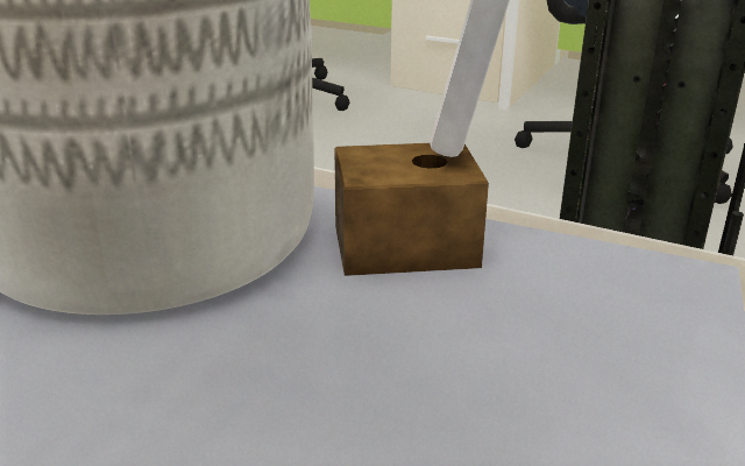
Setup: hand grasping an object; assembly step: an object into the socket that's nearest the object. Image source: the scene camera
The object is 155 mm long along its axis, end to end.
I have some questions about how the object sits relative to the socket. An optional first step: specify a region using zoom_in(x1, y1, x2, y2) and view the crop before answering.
zoom_in(360, 40, 530, 210)
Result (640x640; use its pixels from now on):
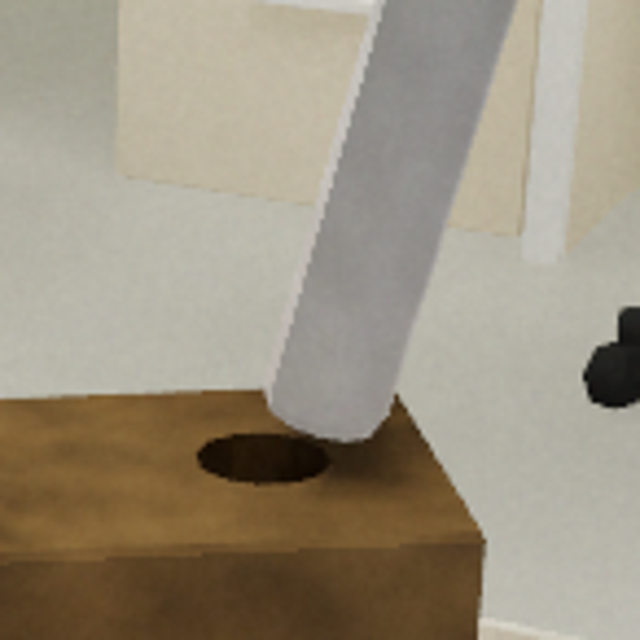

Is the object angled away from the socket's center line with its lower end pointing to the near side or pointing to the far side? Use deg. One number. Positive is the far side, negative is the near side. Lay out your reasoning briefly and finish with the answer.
If it were straight, the object would be seen about 68° from end-on
It's seen about 66° from end-on
Its rear end leans 68 - 66 = 2° to the near side, so its lower end points to the far side
So: 2

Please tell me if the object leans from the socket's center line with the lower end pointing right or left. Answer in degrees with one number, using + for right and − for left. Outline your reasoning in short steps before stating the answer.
Lower end at (319, 419)
20 mm back along its center line: (409, 121)
If it were straight, that would be at (336, 106)
The difference has a component of 73.7 px right
At about 16.92 px/mm, that's 73.7 / 16.92 = 4.4 mm
Its rear end leans asin(4.4 / 20) = 13° that way, so its lower end points left
So: -13
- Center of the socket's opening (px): (263, 458)
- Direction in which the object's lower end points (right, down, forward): [-0.22, 0.83, 0.51]
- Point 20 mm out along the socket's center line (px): (276, 151)
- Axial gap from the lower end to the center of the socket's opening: 3.1 mm
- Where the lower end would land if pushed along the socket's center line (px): (317, 464)
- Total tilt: 13°
